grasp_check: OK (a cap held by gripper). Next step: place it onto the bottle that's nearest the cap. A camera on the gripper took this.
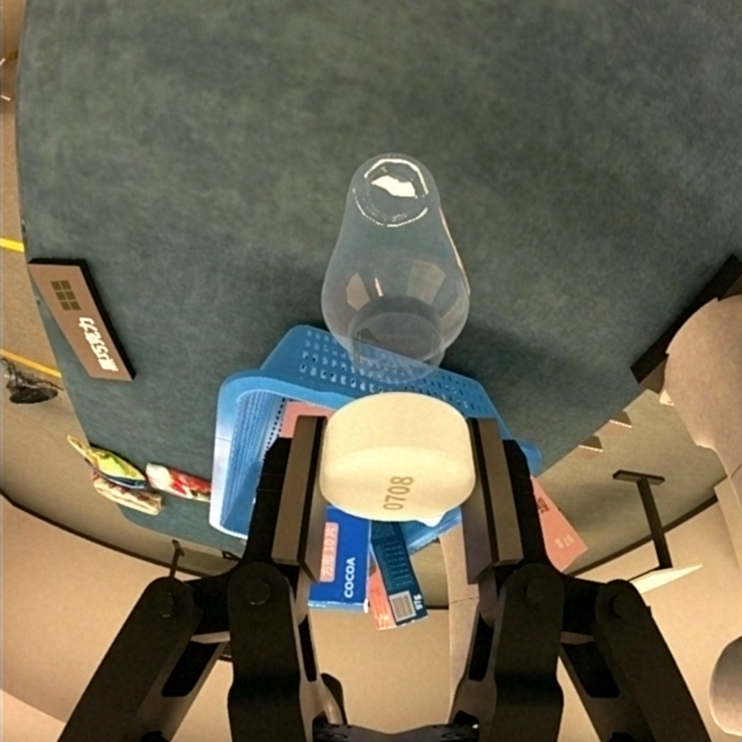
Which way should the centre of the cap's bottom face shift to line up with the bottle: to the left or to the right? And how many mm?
0 mm
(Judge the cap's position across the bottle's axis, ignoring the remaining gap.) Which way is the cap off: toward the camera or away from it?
Toward the camera, 10 mm.
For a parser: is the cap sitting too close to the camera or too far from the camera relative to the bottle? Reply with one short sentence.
It is too close to the camera.
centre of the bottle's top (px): (396, 366)
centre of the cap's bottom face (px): (396, 435)
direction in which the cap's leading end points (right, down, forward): [0.03, -0.72, 0.69]
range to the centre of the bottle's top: 12.7 cm
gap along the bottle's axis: 34 mm
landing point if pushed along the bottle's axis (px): (395, 343)
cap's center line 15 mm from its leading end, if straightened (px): (396, 489)
